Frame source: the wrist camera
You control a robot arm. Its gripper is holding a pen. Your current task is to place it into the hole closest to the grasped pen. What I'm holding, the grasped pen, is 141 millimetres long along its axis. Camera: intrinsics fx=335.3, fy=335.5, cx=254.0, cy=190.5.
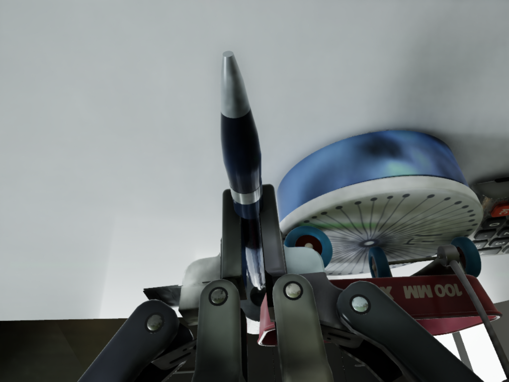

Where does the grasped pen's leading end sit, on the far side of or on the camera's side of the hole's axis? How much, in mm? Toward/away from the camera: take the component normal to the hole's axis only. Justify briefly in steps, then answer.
Leading end at [260, 286], hole at [260, 295]
Gap along the axis ≈ 6.3 mm
Pushed straight in, it lands at [258, 290]
Its miss has a component of 4.5 px away from the camera
Scale that way ≈ 1.74 px/mm
Offset = 4.5 / 1.74 = 2.6 mm
=> far side, 2.6 mm
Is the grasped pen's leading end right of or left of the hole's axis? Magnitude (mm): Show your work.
Leading end at [260, 286], hole at [260, 295]
Gap along the axis ≈ 6.3 mm
Pushed straight in, it lands at [258, 290]
Its miss has a component of 2.9 px left
Scale that way ≈ 1.76 px/mm
Offset = 2.9 / 1.76 = 1.6 mm
=> left, 1.6 mm
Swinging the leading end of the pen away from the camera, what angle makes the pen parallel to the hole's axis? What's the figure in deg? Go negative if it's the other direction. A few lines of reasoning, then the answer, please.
Leading end at [260, 286]
50 mm back along its center line: [254, 245]
If it were straight, that would be at [271, 252]
The difference has a component of 1.3 px away from the camera
At about 2.13 px/mm, that's 1.3 / 2.13 = 0.6 mm
Its back end leans asin(0.6 / 50) = 1° that way, so its leading end points towards the camera
=> 1
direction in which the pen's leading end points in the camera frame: [0.06, 0.59, 0.80]
